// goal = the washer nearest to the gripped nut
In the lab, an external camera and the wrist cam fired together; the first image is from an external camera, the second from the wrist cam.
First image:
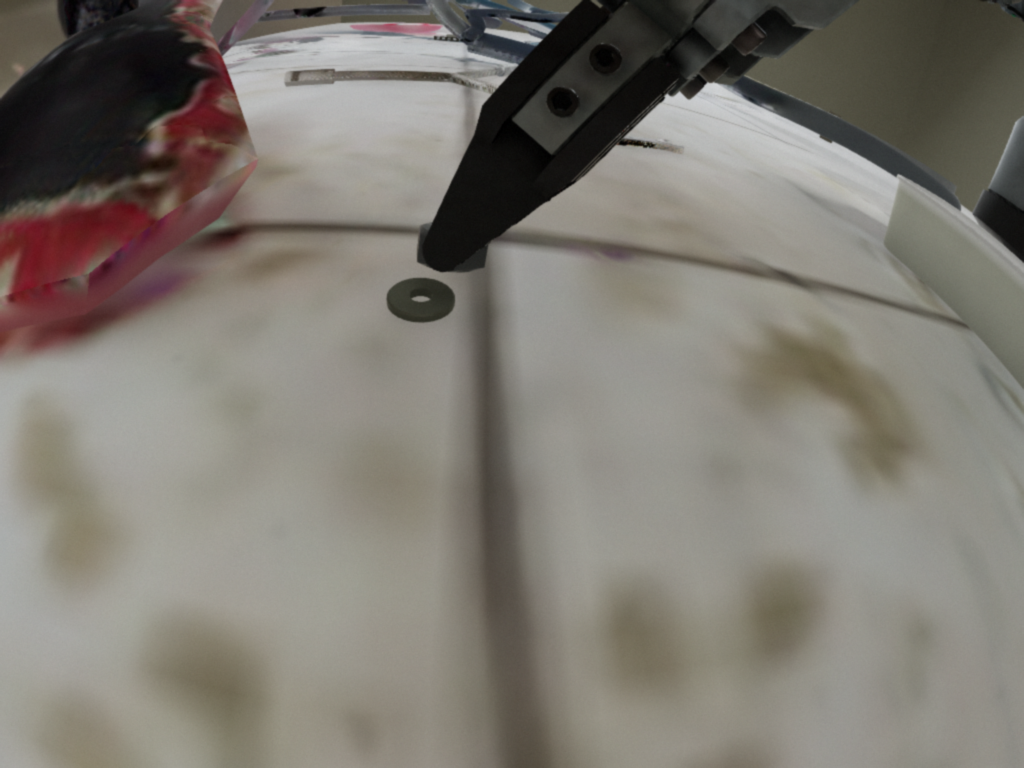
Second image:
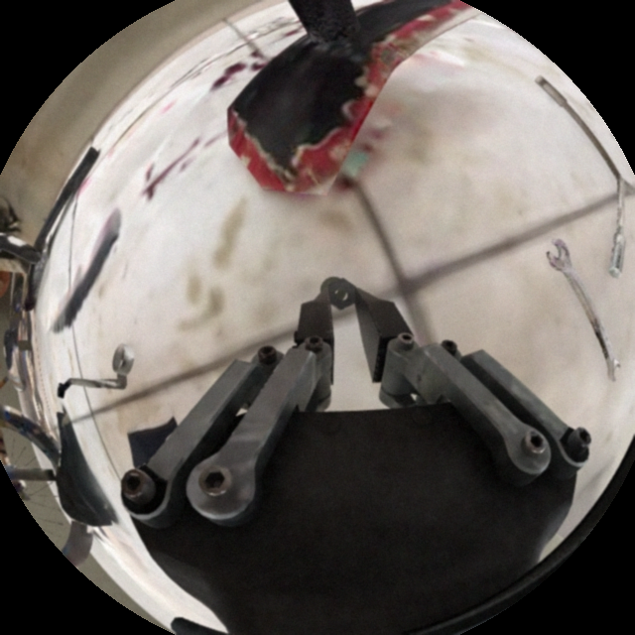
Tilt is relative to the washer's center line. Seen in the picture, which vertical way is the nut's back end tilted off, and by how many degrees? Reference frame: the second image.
Up, 2°
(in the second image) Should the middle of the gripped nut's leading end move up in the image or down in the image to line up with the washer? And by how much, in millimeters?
4.3 mm up
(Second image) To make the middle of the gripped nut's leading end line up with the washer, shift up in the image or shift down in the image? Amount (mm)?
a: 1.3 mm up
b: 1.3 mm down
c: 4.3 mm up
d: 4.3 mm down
c
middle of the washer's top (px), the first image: (420, 294)
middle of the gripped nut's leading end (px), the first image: (449, 262)
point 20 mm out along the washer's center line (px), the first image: (424, 215)
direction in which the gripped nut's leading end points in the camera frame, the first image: [-0.17, 0.84, 0.51]
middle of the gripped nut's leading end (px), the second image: (341, 295)
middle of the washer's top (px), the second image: (333, 289)
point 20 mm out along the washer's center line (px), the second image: (326, 284)
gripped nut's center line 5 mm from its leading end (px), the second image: (341, 294)
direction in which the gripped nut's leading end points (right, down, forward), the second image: [0.01, 0.05, 1.00]
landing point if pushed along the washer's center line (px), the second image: (342, 296)
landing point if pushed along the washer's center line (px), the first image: (447, 287)
